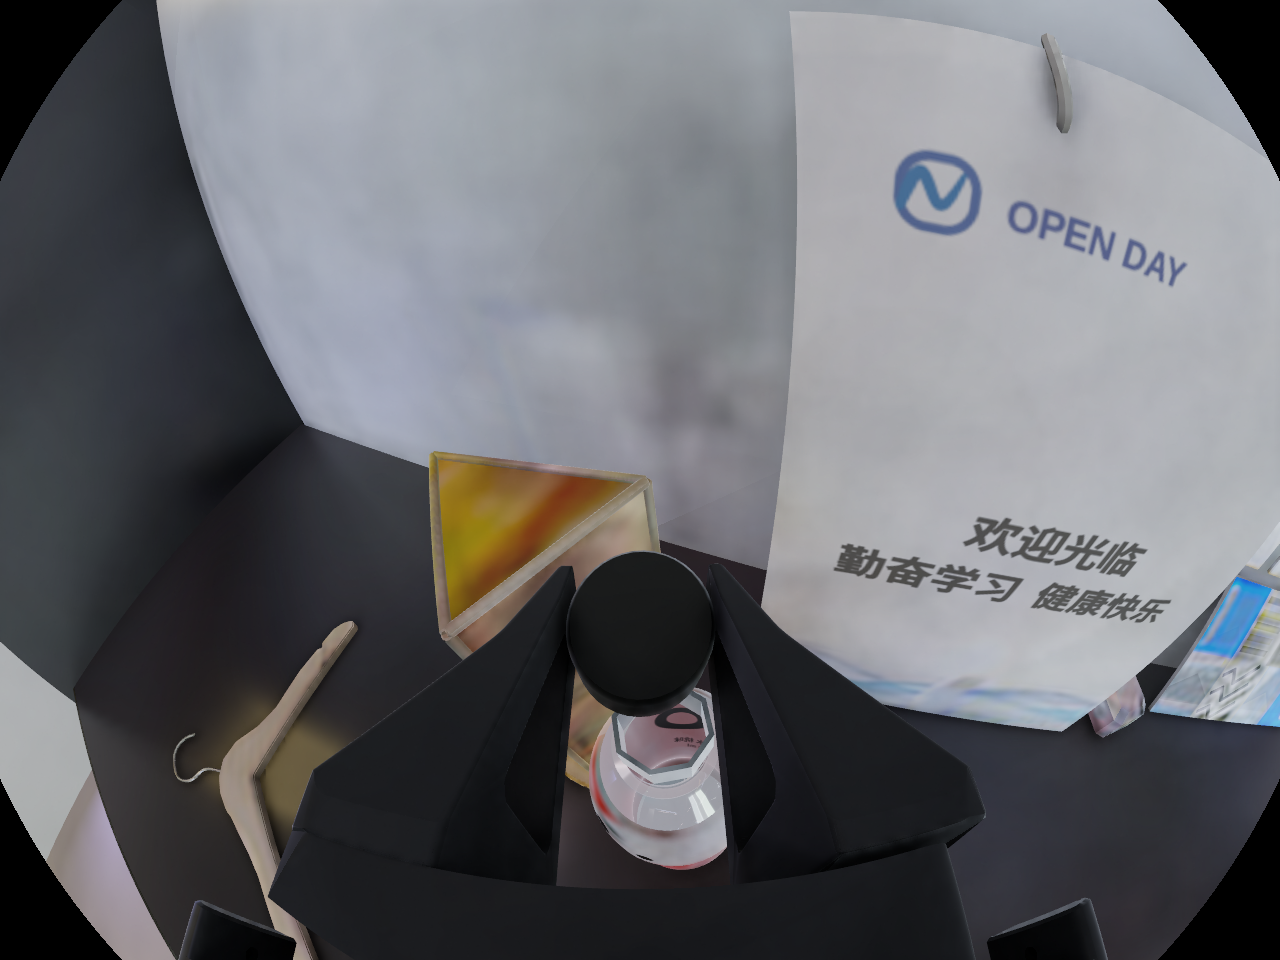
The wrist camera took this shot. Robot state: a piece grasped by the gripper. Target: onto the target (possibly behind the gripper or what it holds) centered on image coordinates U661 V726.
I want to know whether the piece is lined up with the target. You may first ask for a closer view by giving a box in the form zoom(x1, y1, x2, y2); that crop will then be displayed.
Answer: zoom(510, 530, 850, 870)
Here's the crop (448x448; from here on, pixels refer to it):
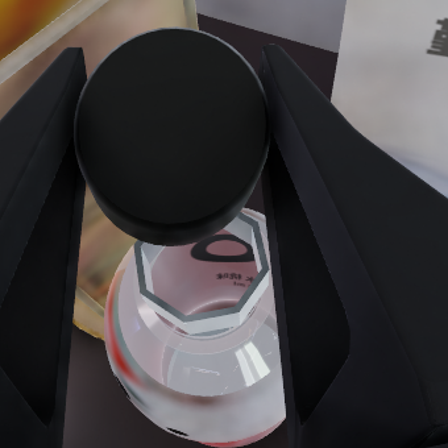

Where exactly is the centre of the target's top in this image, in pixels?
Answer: (200, 258)

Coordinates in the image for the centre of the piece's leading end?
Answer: (172, 150)

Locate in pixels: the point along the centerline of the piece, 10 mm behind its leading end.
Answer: (172, 135)

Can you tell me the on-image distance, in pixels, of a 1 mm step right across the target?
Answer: 5.1

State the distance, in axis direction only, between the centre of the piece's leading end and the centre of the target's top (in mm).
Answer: 27

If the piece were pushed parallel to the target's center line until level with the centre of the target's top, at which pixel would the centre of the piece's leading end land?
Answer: (187, 209)

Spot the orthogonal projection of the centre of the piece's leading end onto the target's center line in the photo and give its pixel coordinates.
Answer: (188, 209)

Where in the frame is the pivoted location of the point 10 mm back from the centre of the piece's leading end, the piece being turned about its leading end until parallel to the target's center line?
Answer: (165, 122)

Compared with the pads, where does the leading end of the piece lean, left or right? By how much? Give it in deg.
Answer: 1° left

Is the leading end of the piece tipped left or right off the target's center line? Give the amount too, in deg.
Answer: 3° left

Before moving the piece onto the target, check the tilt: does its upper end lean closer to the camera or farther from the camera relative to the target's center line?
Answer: closer

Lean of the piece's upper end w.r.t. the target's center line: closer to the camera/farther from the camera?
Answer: closer

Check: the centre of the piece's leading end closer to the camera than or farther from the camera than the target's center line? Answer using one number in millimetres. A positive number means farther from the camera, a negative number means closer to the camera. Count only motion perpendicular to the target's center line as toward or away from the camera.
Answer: 11

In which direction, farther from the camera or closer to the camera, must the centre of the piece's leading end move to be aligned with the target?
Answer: closer
